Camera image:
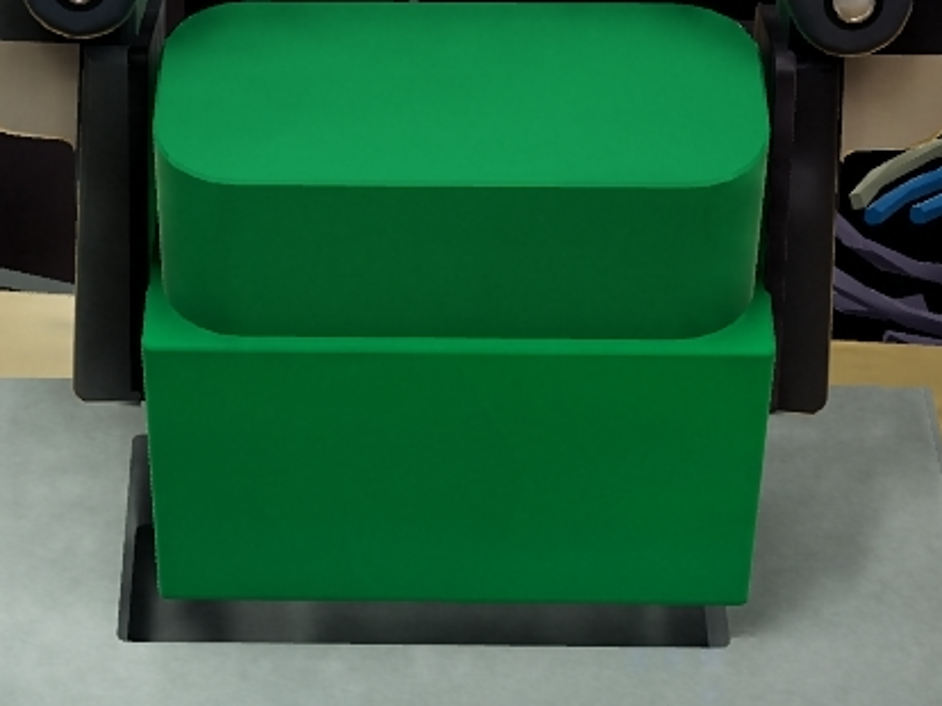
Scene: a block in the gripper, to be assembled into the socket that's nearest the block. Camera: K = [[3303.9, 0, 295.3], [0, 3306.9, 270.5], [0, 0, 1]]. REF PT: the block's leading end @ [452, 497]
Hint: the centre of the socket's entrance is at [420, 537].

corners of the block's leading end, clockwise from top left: [175, 394], [729, 399], [748, 607], [158, 600]
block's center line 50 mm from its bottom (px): [459, 152]
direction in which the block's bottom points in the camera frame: [0.02, 0.73, 0.68]
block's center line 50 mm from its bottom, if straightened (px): [467, 125]
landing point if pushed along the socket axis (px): [450, 541]

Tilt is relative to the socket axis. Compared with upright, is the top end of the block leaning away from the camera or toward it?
toward

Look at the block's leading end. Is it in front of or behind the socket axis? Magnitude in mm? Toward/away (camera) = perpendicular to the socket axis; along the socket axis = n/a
in front, 0.5 mm

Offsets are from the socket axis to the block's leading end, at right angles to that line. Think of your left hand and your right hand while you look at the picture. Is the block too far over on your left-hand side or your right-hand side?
It's too far over on the right-hand side.

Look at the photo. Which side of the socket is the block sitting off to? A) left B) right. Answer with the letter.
B

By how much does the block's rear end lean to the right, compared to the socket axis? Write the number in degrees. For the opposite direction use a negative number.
-1

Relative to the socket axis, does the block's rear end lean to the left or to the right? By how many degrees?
left, 1°
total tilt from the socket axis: 5°
